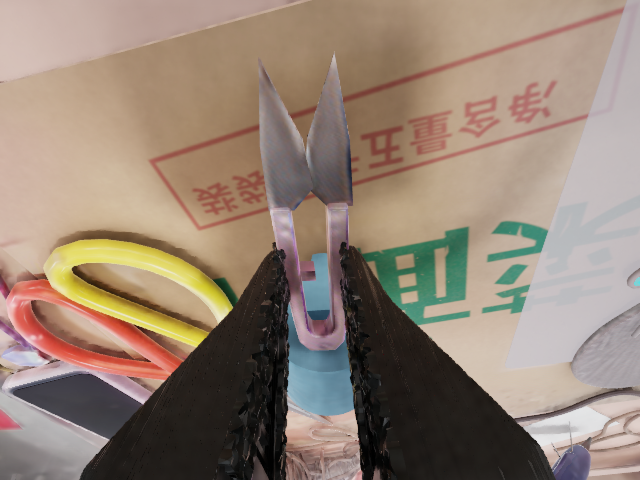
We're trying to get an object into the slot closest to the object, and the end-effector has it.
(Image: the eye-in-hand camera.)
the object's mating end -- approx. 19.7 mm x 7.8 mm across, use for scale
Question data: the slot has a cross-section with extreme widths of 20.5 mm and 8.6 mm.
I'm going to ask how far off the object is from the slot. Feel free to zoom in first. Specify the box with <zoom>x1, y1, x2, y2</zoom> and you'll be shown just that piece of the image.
<zoom>200, 190, 430, 420</zoom>
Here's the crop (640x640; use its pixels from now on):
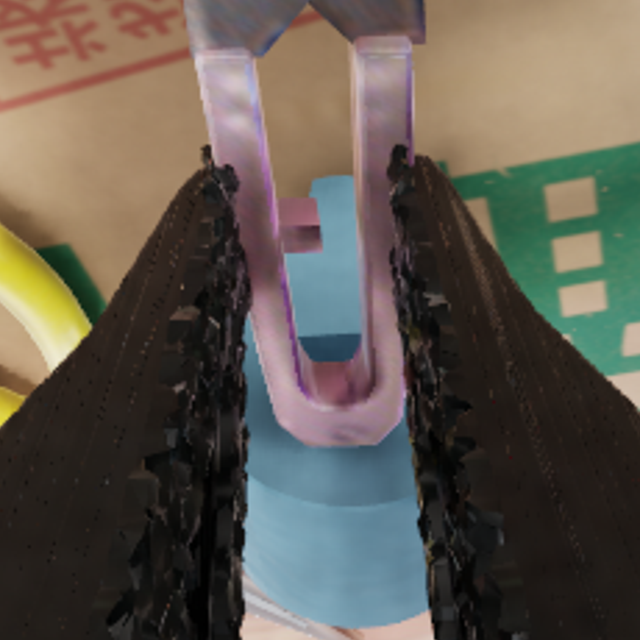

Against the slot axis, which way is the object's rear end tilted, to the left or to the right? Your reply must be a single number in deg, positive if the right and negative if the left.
-1

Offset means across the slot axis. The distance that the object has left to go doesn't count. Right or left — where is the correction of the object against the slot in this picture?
Right

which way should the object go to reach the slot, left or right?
right

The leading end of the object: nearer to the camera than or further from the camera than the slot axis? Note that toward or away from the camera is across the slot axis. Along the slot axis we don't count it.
Nearer

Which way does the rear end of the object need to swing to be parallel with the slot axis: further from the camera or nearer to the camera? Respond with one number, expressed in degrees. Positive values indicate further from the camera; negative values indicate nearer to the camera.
-1

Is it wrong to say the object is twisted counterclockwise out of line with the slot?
Yes

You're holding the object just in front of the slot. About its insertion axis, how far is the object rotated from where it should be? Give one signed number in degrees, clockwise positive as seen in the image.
+2°
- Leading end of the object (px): [339, 424]
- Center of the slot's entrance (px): [351, 357]
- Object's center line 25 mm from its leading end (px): [328, 315]
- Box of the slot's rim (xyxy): [283, 330, 422, 384]
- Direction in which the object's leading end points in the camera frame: [0.06, 0.73, 0.68]

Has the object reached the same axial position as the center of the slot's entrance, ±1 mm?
Yes
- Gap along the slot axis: 0 mm
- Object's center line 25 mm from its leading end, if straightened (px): [331, 318]
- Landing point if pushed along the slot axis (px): [339, 425]
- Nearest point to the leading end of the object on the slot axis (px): [351, 355]
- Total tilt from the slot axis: 1°
